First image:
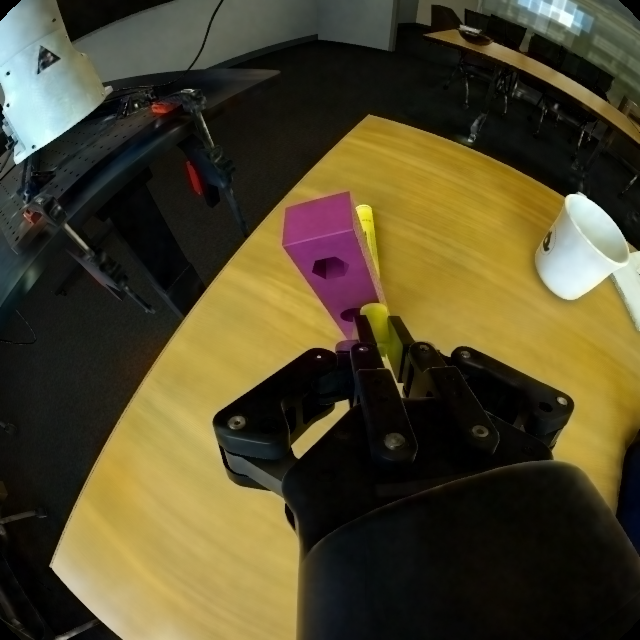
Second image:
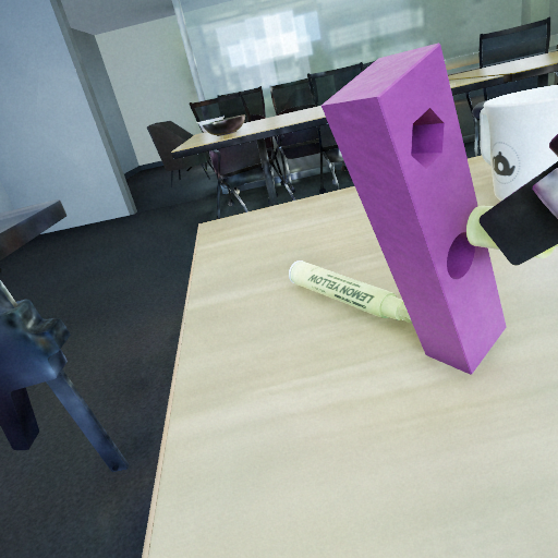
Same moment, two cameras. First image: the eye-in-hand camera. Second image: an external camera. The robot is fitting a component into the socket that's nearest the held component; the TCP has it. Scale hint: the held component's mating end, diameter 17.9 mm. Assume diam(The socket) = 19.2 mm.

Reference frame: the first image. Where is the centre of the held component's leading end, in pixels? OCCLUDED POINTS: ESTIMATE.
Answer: (373, 309)
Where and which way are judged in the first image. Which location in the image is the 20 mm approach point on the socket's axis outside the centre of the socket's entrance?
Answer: (357, 345)
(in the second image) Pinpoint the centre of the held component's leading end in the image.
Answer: (478, 226)
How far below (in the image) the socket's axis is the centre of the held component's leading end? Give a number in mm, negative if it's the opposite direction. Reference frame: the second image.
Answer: -12.7
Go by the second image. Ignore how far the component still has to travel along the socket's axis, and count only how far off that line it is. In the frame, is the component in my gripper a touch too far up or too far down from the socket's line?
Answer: up
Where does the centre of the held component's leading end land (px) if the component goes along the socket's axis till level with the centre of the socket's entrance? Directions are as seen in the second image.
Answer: (475, 225)
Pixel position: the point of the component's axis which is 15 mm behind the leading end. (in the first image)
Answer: (375, 332)
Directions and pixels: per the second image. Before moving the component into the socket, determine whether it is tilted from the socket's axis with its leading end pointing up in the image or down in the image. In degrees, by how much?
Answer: down, 2°
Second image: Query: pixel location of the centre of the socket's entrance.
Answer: (461, 255)
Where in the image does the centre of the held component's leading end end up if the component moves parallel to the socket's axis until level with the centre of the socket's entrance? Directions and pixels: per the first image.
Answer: (373, 308)
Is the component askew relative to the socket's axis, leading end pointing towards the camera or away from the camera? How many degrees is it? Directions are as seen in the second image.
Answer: away, 2°
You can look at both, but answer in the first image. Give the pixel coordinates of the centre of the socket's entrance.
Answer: (355, 315)
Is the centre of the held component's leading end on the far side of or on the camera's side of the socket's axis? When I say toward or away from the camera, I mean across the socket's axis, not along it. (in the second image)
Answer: far side
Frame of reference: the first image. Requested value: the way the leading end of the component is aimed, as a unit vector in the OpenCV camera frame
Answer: [0.01, -0.87, 0.49]
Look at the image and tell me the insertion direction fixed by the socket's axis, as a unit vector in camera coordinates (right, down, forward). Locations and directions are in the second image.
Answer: [-0.58, -0.23, 0.79]
